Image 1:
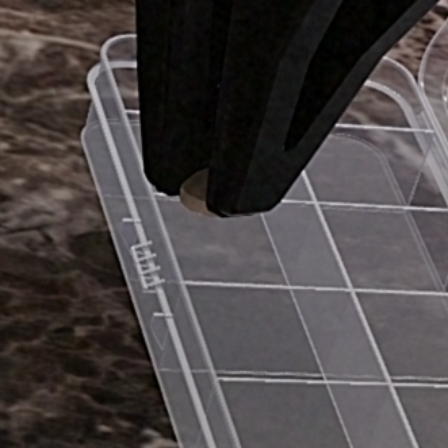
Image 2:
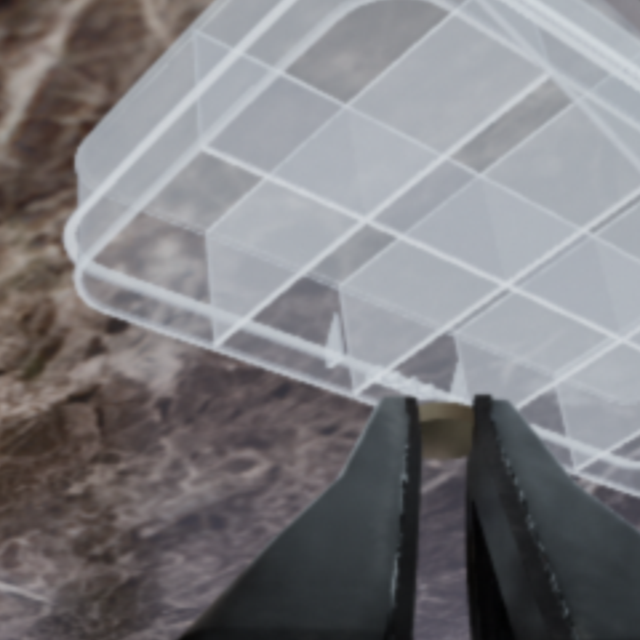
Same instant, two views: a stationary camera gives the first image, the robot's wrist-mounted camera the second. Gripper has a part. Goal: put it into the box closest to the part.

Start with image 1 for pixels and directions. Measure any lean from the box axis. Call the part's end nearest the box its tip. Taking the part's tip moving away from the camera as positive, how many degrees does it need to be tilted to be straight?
4°
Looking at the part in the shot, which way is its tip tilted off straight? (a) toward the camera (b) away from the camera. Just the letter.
a
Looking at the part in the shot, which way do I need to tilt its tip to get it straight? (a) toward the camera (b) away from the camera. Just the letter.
b
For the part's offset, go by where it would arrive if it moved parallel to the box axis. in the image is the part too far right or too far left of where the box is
too far left
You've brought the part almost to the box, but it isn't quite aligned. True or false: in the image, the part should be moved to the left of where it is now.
False
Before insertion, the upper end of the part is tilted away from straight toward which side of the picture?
Left
